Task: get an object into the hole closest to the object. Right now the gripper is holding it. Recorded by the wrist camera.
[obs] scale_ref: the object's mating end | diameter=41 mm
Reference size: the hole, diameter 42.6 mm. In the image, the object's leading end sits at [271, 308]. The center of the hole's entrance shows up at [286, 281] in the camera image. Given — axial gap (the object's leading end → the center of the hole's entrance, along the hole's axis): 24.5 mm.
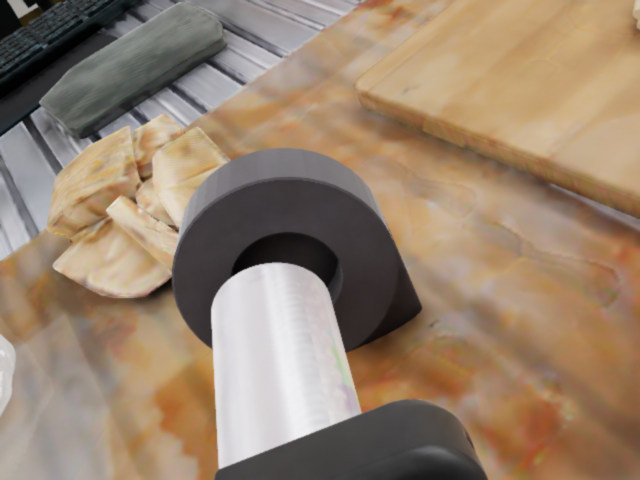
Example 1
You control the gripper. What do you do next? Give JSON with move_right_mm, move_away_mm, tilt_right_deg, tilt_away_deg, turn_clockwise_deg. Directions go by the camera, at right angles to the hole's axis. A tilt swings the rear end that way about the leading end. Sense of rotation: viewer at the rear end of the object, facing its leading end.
{"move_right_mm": 6.2, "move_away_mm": 5.3, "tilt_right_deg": -4, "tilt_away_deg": -8, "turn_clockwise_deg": 0}
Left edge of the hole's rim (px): [230, 286]
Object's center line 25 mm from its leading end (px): [279, 361]
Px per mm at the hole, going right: 2.6
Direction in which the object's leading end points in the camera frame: [-0.16, -0.59, 0.79]
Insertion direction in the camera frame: [-0.09, -0.48, 0.87]
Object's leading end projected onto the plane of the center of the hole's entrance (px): [269, 271]
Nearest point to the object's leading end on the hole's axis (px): [290, 319]
